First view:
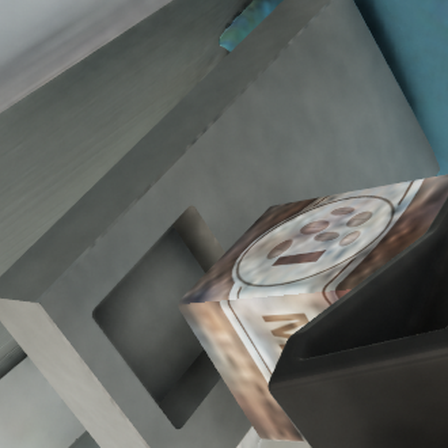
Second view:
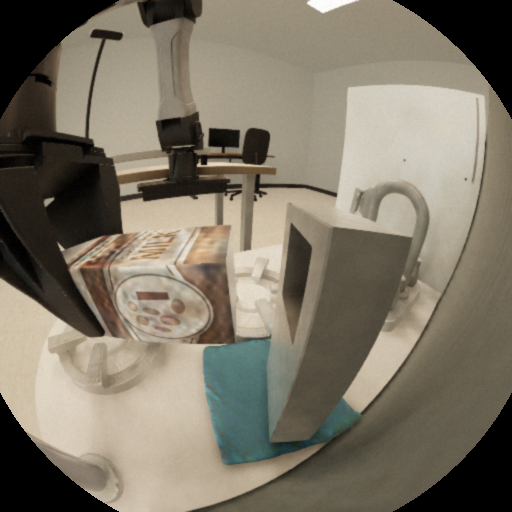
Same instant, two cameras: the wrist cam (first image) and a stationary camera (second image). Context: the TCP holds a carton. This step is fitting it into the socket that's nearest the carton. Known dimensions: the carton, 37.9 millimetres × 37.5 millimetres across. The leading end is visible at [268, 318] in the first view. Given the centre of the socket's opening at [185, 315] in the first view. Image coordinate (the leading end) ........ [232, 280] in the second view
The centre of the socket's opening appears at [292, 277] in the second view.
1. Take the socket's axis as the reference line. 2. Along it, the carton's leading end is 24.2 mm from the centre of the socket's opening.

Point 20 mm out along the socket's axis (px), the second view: [242, 275]
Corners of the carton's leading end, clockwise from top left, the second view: [231, 223], [236, 290], [236, 345], [225, 261]
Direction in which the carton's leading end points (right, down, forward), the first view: [-0.67, 0.18, 0.71]
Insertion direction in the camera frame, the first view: [-0.67, 0.07, 0.74]
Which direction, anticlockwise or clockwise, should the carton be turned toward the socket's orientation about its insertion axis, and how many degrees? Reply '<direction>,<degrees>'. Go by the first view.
anticlockwise,6
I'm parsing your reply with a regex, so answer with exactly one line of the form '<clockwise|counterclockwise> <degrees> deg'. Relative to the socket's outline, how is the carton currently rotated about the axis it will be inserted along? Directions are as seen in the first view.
clockwise 6 deg
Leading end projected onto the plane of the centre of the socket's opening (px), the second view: [290, 283]
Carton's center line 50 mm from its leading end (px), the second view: [128, 283]
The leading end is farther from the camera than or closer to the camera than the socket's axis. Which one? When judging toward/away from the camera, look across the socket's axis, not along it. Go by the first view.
Farther
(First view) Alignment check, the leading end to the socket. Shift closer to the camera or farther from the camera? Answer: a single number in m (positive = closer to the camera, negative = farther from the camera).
0.0046
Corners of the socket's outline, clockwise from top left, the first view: [192, 202], [268, 317], [178, 432], [89, 313]
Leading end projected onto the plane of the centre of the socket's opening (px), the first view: [200, 311]
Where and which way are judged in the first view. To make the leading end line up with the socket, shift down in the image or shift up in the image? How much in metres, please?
Down, 0.0014 m
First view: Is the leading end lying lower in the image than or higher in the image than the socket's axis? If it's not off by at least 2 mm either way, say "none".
none
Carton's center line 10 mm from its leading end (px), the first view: [300, 316]
